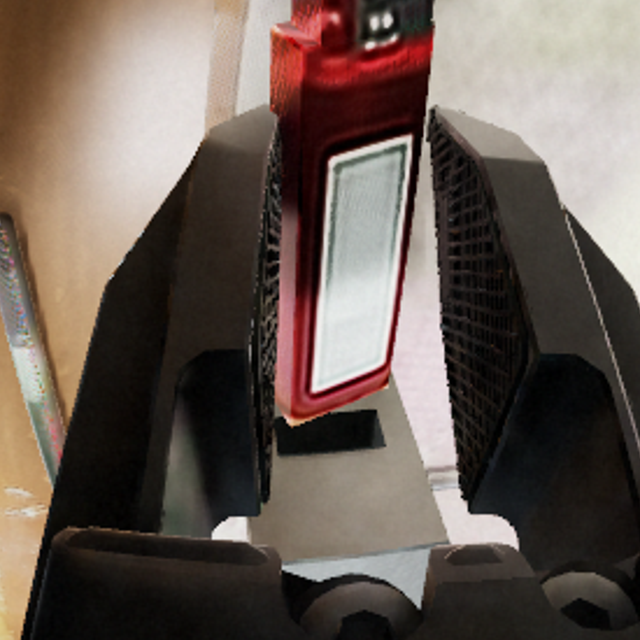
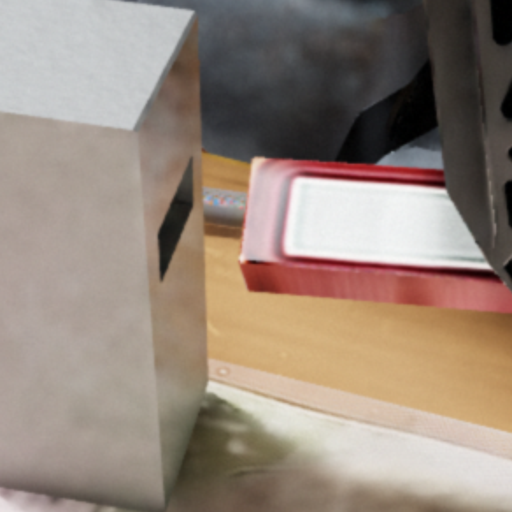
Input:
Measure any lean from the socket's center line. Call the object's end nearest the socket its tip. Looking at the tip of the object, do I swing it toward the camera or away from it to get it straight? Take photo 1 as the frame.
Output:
Toward
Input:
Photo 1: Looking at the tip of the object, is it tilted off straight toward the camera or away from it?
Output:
Away
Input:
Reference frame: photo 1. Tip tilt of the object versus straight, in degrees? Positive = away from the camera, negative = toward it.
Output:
+6°
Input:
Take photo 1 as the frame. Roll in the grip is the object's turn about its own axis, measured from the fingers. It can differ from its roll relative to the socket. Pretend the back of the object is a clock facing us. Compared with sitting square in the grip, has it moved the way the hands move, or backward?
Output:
It has moved backward, 27°.
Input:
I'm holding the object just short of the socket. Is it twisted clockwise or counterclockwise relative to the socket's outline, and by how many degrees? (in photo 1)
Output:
Counterclockwise, 19 degrees.
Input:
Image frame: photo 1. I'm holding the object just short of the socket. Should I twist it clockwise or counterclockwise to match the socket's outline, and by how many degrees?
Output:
Clockwise, 19 degrees.
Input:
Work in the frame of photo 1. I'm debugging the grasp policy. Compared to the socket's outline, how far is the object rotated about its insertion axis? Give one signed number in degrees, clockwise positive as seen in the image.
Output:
-19°
